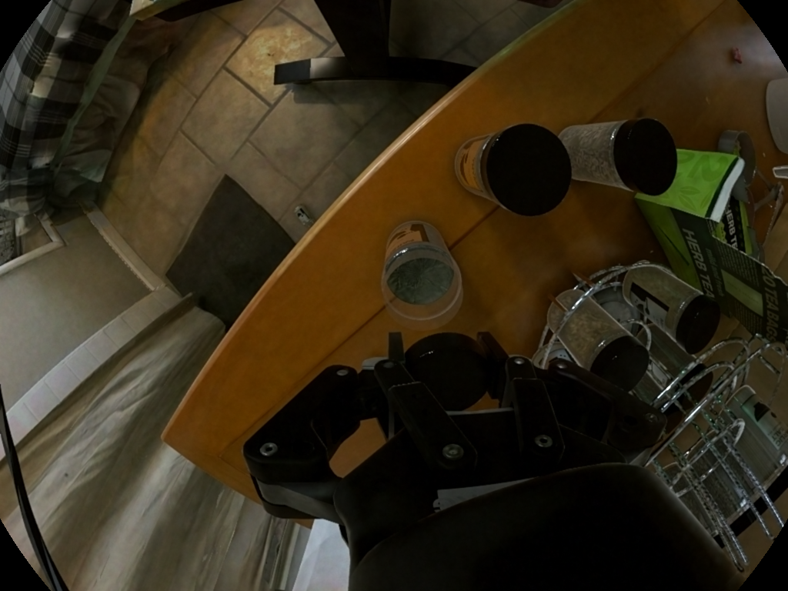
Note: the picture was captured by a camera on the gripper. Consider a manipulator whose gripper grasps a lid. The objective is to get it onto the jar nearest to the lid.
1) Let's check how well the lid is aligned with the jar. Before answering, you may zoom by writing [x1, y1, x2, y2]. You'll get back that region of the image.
[290, 180, 580, 470]
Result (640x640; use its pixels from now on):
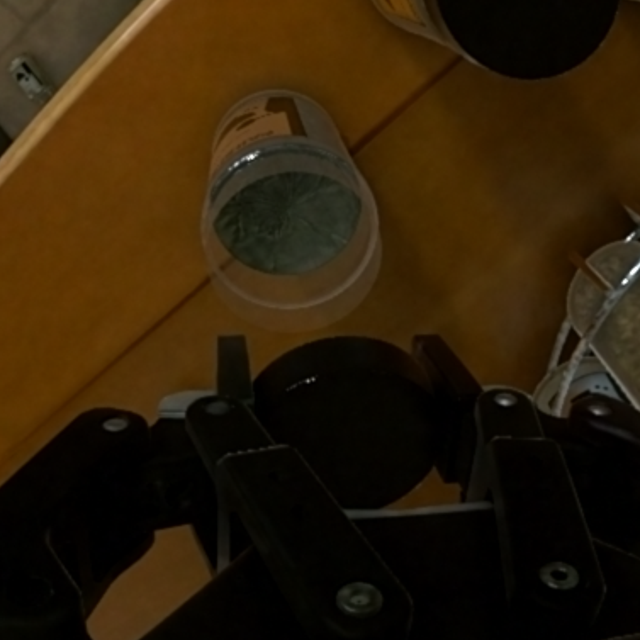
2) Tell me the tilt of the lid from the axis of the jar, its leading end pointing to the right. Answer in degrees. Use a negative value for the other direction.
-1
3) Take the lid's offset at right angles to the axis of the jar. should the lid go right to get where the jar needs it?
no
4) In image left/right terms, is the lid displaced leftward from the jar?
No
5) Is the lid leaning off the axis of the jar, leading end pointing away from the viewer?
no
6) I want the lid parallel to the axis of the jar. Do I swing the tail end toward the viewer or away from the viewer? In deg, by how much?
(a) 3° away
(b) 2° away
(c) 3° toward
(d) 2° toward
c
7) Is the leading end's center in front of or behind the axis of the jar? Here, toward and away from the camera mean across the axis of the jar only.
behind
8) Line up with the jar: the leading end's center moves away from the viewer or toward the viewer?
toward
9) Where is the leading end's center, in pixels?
(337, 415)
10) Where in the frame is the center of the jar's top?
(290, 232)
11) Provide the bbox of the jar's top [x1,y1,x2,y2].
[200, 145, 378, 311]
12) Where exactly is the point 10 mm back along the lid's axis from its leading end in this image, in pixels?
(343, 445)
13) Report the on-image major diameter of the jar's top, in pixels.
177
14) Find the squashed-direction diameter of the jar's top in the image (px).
163
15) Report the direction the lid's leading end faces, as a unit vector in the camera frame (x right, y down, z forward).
[0.00, -0.46, 0.89]
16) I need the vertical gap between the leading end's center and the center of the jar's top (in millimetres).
30.3
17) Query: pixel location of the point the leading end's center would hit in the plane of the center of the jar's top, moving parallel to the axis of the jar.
(324, 345)
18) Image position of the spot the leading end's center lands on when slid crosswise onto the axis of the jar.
(299, 288)
